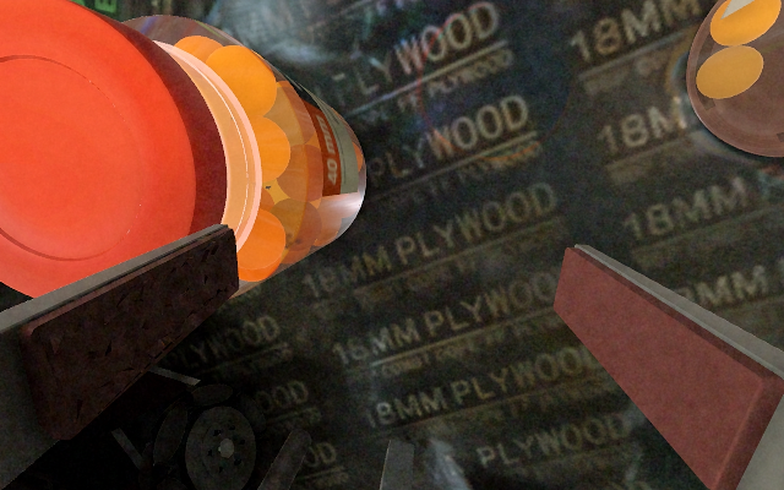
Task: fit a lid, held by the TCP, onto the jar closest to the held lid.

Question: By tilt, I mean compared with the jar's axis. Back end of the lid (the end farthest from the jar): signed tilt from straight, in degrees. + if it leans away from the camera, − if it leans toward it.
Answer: -3.7°

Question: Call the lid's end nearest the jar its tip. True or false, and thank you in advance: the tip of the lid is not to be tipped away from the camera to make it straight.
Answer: True

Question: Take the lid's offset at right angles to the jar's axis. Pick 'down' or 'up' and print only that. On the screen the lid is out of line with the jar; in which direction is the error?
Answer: up

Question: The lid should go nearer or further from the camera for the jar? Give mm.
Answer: Nearer, 2 mm.

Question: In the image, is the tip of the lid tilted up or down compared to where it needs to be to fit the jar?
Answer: up

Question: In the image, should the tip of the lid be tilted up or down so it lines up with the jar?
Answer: down

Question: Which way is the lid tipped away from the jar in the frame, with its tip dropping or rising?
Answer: rising
